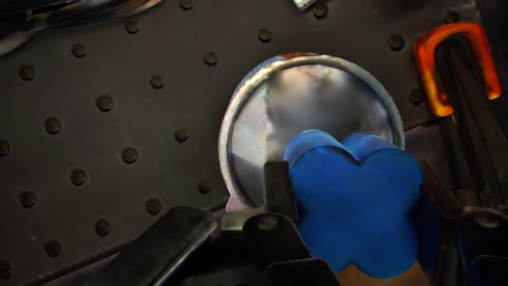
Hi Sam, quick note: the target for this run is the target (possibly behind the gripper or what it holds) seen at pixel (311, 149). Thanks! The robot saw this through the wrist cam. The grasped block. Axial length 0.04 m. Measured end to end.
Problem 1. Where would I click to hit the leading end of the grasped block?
[336, 183]

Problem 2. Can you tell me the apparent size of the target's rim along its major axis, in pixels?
167 px

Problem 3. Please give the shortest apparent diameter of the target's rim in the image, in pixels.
161 px

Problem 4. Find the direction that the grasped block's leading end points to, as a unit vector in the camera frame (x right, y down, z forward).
[0.01, -0.13, 0.99]

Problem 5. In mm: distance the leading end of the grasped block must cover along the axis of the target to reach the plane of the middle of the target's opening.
Hard to tell from nearly end-on: about 0 to 10 mm. A side view would help.

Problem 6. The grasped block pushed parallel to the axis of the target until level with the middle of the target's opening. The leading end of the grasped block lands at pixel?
[334, 181]

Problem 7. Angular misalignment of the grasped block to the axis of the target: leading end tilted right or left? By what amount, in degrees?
Right, 1°

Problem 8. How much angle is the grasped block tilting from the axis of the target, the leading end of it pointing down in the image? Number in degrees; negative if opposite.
3

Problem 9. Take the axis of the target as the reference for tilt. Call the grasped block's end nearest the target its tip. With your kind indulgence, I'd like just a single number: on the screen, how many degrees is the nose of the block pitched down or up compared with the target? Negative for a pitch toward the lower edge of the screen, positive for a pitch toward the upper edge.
-3°

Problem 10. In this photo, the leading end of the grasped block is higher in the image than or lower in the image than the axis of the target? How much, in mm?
Lower, 11.4 mm

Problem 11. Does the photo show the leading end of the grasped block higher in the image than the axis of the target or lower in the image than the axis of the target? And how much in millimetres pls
Lower, 11.4 mm
